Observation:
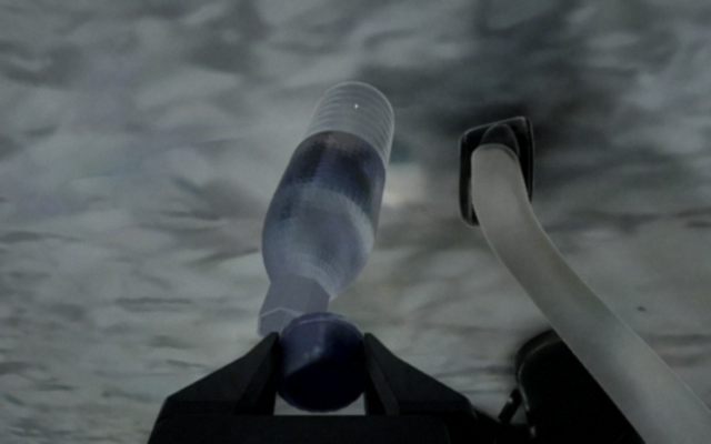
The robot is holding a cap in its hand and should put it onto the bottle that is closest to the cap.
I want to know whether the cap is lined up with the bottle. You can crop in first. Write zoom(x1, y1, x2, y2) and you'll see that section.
zoom(240, 224, 460, 444)
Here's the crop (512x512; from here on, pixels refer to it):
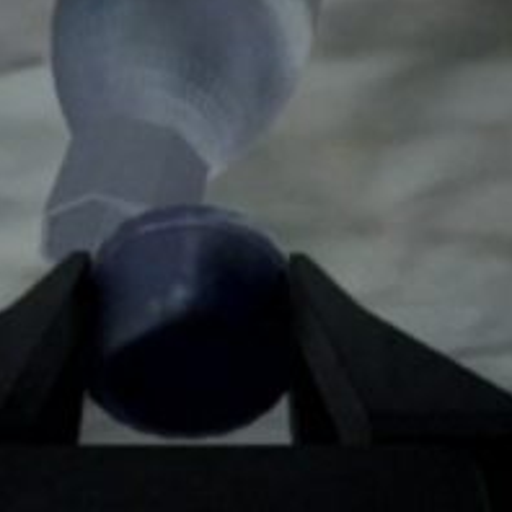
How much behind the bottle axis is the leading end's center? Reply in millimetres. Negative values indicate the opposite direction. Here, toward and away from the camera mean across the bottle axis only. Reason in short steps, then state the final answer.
Leading end at (190, 267), bottle at (113, 250)
Gap along the axis ≈ 9.9 mm
Pushed straight on, it lands at (200, 224)
Its miss has a component of 46.9 px toward the viewer
Scale that way ≈ 3.7 px/mm
Offset = 46.9 / 3.7 = 12.7 mm
Answer: -12.7
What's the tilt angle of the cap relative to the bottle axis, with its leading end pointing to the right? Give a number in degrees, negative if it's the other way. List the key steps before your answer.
Leading end at (190, 267)
20 mm back along its center line: (187, 362)
If it were straight, that would be at (167, 362)
The difference has a component of 19.1 px to the right
At about 6.27 px/mm, that's 19.1 / 6.27 = 3.0 mm
Its tail end leans asin(3.0 / 20) = 9° that way, so its leading end points to the left
Answer: -9
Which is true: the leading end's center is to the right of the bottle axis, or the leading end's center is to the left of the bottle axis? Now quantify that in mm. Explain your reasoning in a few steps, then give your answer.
Leading end at (190, 267), bottle at (113, 250)
Gap along the axis ≈ 9.9 mm
Pushed straight on, it lands at (200, 224)
Its miss has a component of 77.1 px to the right
Scale that way ≈ 5.52 px/mm
Offset = 77.1 / 5.52 = 14.0 mm
Answer: Right, 14.0 mm
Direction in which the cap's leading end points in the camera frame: [-0.03, -0.58, 0.81]
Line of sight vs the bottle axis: 50 deg
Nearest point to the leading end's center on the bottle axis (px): (100, 291)
